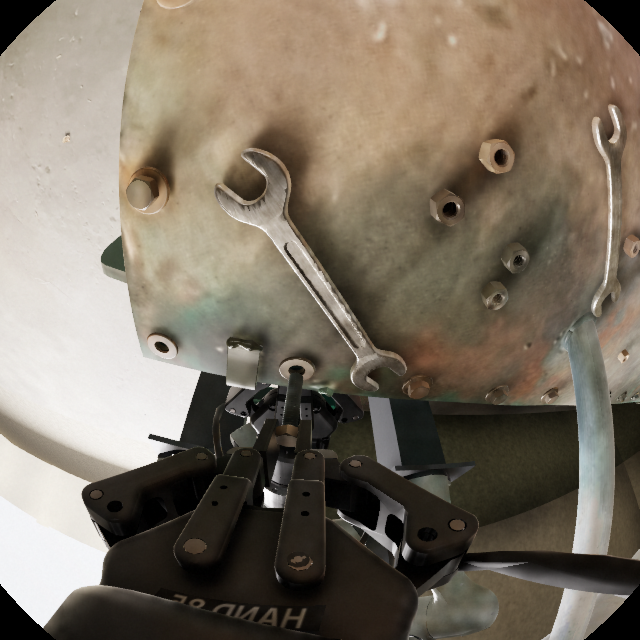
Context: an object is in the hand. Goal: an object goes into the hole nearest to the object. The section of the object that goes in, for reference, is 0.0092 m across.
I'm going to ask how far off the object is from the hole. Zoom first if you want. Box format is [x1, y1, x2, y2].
[230, 340, 330, 440]
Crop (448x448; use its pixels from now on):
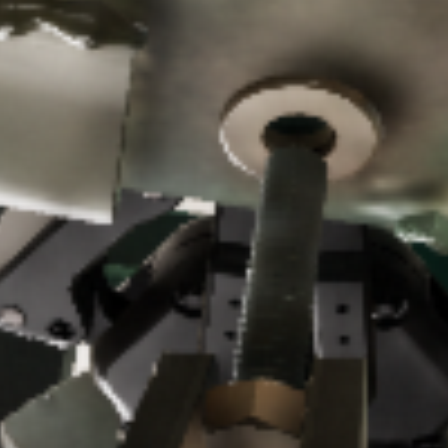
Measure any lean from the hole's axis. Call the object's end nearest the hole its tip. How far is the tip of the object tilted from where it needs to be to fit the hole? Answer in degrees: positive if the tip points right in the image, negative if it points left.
+3.5°
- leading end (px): (297, 163)
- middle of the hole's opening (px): (299, 138)
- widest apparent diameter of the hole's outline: 77 px
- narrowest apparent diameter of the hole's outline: 49 px
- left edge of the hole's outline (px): (261, 136)
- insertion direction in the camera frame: [-0.01, -0.63, 0.78]
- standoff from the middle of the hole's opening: 0.60 cm
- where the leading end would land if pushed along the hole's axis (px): (299, 131)
